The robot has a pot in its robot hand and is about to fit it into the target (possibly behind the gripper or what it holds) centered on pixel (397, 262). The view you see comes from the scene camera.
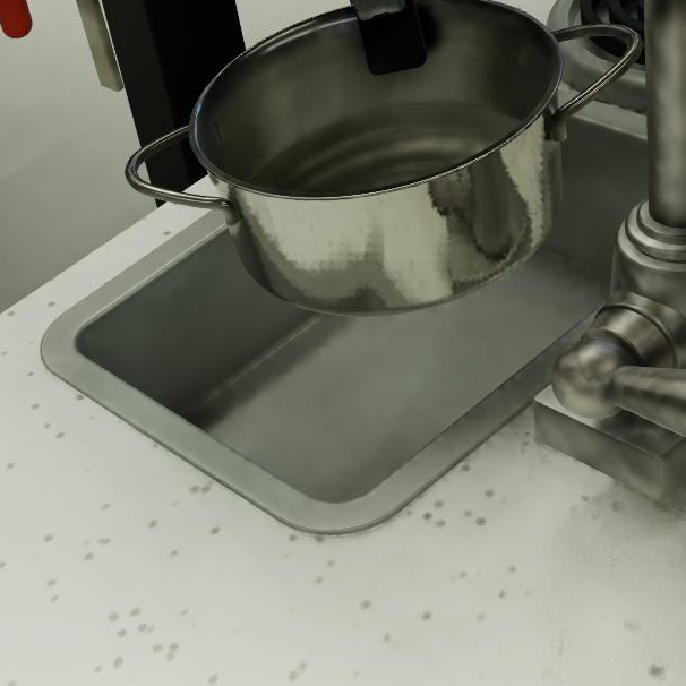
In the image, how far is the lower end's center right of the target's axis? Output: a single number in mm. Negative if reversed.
2.0
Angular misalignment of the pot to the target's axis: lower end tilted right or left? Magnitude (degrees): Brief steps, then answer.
Lower end at (397, 228)
50 mm back along its center line: (375, 116)
If it were straight, that would be at (379, 115)
The difference has a component of 4.0 px left
At about 2.91 px/mm, that's 4.0 / 2.91 = 1.4 mm
Its upper end leans asin(1.4 / 50) = 2° that way, so its lower end points right
=> 2° right
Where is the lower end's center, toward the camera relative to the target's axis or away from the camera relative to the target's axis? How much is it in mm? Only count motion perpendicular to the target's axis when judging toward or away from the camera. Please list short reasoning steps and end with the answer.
Lower end at (397, 228), target at (397, 262)
Gap along the axis ≈ 31.7 mm
Pushed straight in, it lands at (408, 294)
Its miss has a component of 33.6 px toward the camera
Scale that way ≈ 1.55 px/mm
Offset = 33.6 / 1.55 = 21.7 mm
=> 21.7 mm toward
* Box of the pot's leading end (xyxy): [259, 148, 544, 318]
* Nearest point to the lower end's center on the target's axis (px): (386, 197)
